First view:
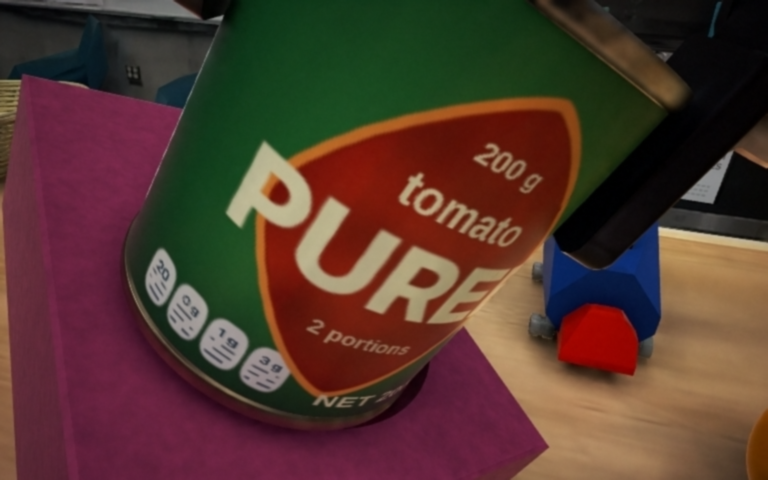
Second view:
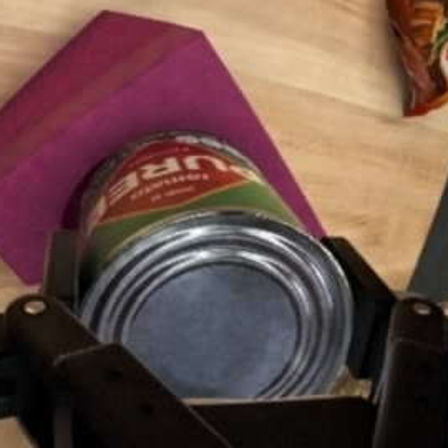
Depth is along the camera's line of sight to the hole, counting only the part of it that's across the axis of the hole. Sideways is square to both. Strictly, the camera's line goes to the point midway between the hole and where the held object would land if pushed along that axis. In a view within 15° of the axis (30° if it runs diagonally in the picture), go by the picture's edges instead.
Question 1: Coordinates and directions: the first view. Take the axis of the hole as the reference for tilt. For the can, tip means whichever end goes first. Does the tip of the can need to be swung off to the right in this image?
Yes.

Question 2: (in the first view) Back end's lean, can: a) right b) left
a

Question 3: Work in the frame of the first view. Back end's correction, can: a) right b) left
b

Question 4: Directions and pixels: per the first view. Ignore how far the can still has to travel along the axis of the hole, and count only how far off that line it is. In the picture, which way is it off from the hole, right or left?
left

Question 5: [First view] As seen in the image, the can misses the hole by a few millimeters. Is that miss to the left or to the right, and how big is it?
To the left, 4 mm

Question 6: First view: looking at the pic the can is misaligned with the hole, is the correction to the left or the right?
to the right

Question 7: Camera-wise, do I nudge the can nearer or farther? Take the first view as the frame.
farther

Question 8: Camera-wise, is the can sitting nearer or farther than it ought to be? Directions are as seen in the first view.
nearer
